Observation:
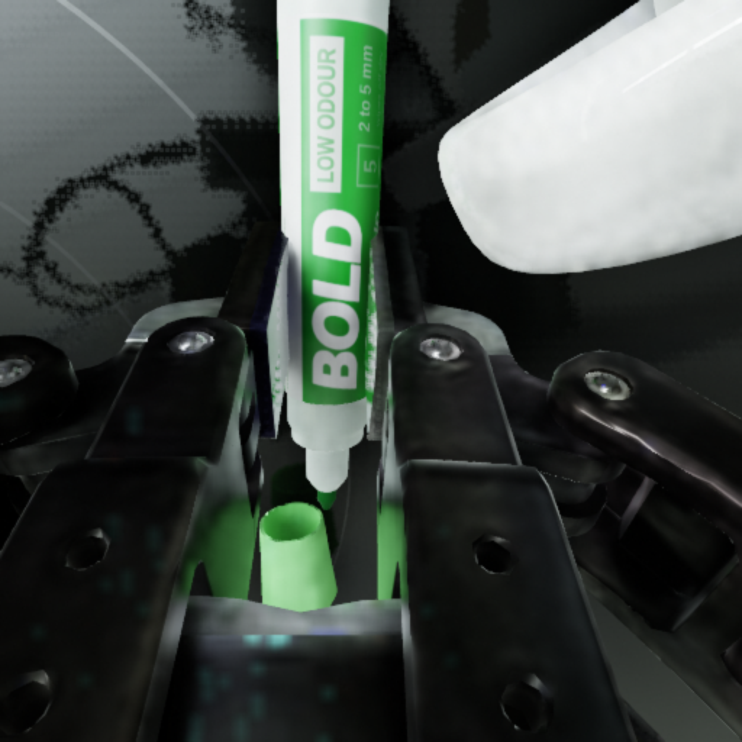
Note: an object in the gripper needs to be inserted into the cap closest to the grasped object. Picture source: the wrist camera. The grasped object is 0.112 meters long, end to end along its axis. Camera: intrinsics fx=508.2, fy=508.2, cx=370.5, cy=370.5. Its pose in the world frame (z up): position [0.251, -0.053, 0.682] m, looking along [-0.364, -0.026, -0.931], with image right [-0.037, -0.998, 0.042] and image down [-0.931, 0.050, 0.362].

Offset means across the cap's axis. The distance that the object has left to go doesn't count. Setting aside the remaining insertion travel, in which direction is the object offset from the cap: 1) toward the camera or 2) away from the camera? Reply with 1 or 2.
1
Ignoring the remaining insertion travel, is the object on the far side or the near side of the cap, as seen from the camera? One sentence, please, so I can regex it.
It is on the near side.
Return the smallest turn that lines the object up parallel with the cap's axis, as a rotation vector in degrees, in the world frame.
[0, 0, 5]
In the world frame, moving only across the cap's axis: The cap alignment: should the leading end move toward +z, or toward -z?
-z
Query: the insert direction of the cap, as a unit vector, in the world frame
[-1.00, 0.00, 0.00]
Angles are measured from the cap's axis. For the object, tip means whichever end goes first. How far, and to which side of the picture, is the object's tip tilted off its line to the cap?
5° to the left
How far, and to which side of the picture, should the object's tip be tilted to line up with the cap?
5° to the right
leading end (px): [326, 508]
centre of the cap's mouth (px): [291, 521]
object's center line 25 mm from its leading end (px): [327, 409]
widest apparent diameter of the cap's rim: 59 px
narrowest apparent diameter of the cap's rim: 36 px
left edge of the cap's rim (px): [262, 525]
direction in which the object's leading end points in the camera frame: [-0.04, 0.93, 0.35]
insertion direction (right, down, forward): [0.04, 0.93, 0.36]
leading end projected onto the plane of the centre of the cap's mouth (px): [328, 527]
